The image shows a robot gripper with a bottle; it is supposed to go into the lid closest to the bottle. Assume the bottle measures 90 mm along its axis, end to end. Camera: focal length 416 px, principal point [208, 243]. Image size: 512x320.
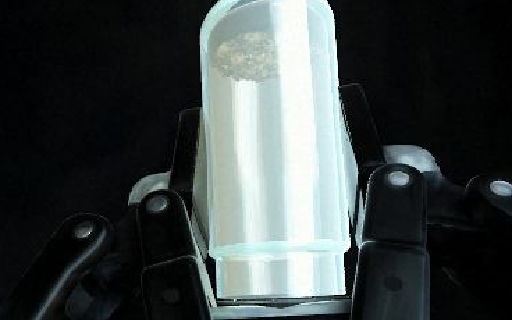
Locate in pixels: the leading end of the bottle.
[279, 295]
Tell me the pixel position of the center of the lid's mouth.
[286, 299]
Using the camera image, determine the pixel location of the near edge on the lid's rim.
[286, 300]
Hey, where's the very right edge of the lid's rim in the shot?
[354, 296]
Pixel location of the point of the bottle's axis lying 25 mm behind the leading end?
[275, 215]
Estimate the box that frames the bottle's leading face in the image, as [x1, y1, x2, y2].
[217, 292, 345, 299]
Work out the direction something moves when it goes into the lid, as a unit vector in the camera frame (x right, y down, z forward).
[0.04, 0.99, -0.12]
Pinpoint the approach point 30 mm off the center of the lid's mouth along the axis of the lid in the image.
[280, 203]
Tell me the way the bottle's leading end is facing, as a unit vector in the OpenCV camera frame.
[0.04, 0.99, -0.09]
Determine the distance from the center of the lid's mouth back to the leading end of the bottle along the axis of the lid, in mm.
1.1
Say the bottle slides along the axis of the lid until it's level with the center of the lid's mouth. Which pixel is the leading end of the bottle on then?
[279, 299]
